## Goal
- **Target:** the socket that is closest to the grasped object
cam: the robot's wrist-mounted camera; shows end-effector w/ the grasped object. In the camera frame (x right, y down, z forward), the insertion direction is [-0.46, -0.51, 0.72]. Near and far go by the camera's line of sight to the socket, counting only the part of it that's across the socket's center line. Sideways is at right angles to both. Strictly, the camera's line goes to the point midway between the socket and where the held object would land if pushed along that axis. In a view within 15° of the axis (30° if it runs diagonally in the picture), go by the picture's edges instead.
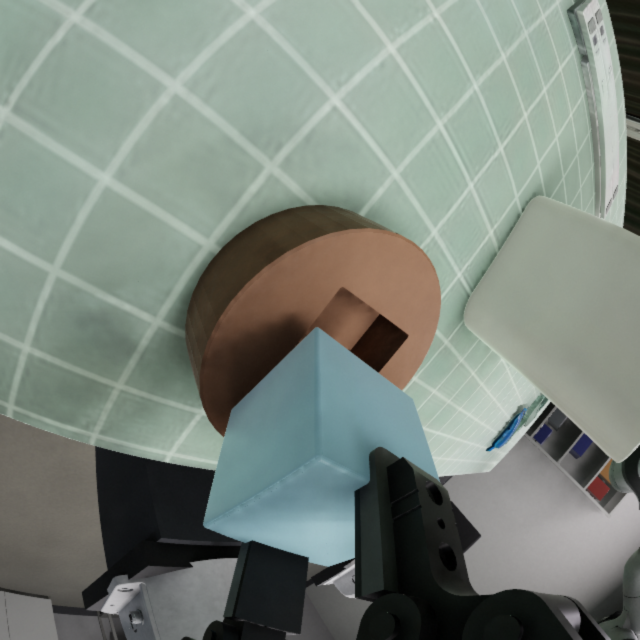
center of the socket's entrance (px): (340, 364)
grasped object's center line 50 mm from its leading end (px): (324, 526)
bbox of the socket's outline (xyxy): [255, 285, 409, 418]
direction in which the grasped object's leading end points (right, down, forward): [-0.01, -0.48, 0.88]
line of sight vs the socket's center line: 52°
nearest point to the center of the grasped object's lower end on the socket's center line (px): (360, 388)
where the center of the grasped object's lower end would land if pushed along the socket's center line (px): (303, 379)
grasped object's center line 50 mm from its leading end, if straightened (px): (398, 512)

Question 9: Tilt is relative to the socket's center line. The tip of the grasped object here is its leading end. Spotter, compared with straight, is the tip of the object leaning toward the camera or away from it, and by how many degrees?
Away from the camera, 18°

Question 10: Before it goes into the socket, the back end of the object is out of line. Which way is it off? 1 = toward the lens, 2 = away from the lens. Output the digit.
1

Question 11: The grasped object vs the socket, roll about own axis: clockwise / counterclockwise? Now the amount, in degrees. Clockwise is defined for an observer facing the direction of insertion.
0°

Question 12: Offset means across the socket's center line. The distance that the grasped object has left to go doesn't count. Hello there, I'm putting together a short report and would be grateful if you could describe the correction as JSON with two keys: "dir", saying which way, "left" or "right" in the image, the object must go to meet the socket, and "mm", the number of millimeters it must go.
{"dir": "right", "mm": 16.2}

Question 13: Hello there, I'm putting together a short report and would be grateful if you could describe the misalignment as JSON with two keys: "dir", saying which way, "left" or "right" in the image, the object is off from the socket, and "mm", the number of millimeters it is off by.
{"dir": "left", "mm": 16.2}
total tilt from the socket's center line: 28°
